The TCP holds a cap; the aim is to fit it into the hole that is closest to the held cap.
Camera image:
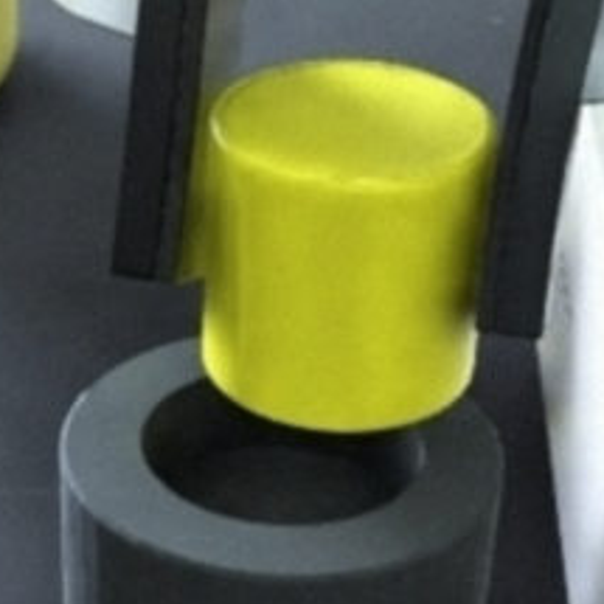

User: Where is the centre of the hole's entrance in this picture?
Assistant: [282, 441]
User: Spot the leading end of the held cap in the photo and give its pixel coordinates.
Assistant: [337, 355]
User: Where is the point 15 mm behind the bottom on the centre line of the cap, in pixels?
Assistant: [345, 237]
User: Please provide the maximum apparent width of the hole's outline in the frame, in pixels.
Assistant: 283
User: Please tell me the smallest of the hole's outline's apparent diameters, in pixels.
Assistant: 157
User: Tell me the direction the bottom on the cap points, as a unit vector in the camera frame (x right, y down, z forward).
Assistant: [-0.02, 0.79, 0.61]
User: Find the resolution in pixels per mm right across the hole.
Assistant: 9.0
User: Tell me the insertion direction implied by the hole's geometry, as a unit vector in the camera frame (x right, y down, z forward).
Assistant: [-0.03, 0.80, 0.60]
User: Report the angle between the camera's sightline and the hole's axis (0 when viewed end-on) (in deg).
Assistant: 56
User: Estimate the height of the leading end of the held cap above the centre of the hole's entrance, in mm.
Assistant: 6.8
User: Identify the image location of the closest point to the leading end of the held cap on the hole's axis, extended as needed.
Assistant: [285, 389]
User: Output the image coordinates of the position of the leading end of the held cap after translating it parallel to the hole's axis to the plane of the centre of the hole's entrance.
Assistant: [333, 407]
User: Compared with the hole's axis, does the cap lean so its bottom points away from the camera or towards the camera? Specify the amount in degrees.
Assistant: 1 degree away
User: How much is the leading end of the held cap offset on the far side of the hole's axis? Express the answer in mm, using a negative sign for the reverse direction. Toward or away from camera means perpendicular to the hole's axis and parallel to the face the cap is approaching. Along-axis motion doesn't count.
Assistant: 7.7
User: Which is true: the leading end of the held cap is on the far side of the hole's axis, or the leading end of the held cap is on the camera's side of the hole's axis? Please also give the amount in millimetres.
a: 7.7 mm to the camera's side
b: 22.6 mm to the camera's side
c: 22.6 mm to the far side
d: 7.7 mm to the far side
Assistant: d
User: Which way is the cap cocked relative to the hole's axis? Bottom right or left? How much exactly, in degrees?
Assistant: 0 degrees
